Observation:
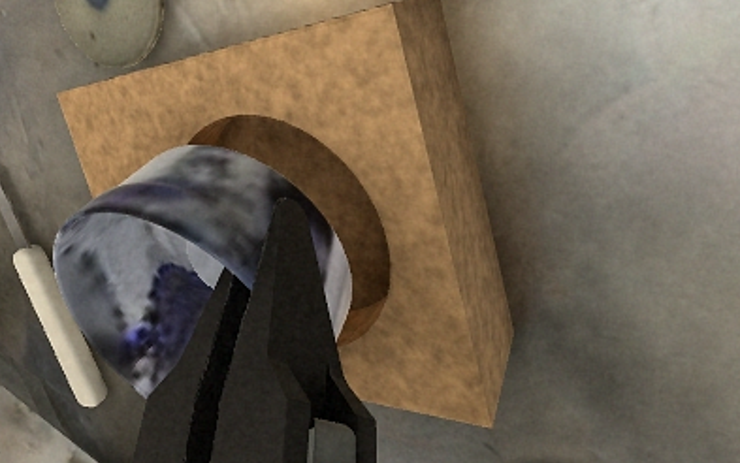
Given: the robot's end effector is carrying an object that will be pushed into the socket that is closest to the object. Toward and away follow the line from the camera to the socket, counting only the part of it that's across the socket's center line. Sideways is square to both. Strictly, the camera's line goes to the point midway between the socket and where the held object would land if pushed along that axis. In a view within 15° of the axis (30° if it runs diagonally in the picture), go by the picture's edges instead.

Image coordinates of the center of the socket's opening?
[268, 236]

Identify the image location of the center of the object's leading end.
[240, 245]

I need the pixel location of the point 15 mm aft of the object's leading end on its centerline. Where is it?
[205, 290]

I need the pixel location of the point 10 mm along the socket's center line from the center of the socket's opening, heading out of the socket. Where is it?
[245, 256]

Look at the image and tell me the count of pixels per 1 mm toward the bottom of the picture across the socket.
3.9

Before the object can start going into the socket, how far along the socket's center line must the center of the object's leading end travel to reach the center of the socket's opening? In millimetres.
9.2 mm

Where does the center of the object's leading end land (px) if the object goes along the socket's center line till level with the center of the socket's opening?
[261, 227]

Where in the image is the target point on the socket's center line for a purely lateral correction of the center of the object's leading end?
[247, 255]

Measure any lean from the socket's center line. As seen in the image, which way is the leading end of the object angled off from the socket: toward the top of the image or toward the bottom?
top

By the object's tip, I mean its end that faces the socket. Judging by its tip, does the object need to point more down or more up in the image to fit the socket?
down

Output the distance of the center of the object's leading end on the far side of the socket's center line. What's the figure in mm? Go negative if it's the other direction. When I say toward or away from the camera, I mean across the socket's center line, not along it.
0.0
